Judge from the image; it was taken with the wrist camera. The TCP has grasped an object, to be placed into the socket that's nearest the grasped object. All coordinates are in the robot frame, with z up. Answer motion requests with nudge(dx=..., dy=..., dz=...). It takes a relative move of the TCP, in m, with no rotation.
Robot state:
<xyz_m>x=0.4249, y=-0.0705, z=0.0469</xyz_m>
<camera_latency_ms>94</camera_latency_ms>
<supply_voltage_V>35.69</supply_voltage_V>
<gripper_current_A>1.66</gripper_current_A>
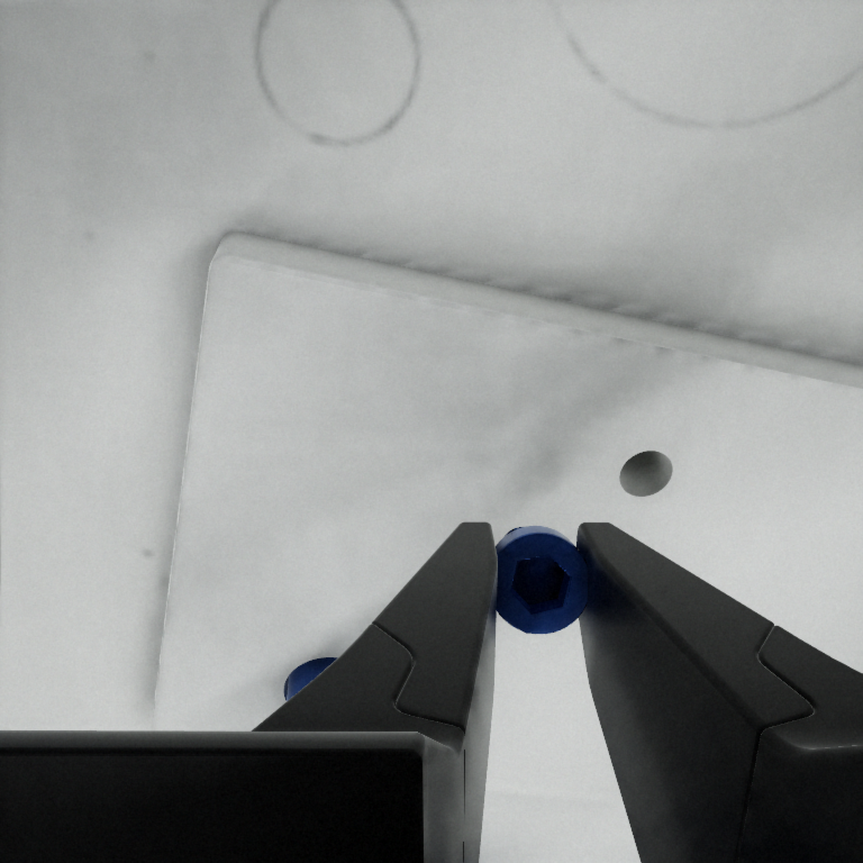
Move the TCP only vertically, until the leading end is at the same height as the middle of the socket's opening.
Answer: nudge(dx=0.0000, dy=0.0000, dz=-0.0119)

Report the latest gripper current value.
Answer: 1.66 A
